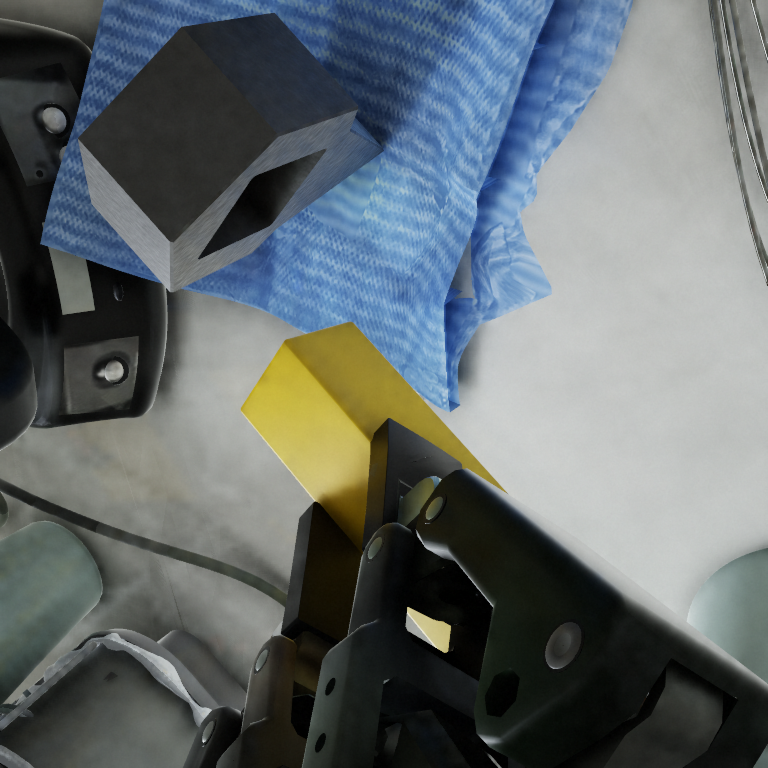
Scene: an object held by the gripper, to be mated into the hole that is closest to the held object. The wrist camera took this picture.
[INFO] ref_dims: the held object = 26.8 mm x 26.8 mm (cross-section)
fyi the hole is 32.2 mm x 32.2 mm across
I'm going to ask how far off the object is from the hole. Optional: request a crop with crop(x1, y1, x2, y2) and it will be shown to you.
crop(0, 90, 430, 520)
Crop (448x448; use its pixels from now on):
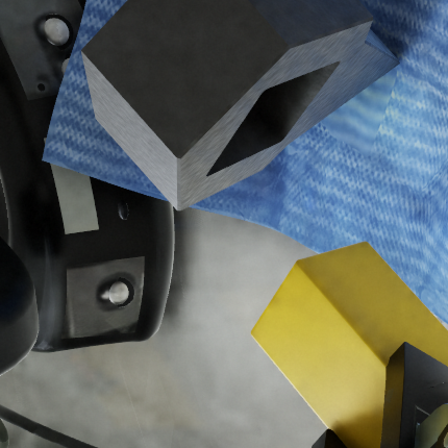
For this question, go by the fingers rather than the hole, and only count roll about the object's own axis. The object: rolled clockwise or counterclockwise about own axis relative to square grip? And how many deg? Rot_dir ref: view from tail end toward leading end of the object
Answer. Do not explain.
Counterclockwise, 8 degrees
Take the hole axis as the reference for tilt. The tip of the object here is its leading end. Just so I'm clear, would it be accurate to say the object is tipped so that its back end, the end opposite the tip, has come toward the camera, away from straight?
Yes
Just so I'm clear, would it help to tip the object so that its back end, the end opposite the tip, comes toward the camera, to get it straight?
No
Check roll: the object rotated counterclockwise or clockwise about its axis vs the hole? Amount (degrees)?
Clockwise, 5 degrees
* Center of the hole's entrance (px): [274, 118]
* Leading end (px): [307, 285]
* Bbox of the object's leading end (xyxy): [247, 238, 367, 333]
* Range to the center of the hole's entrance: 22.6 cm
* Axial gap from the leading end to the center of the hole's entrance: 36.9 mm
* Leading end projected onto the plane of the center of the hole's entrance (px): [209, 174]
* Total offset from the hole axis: 21.4 mm
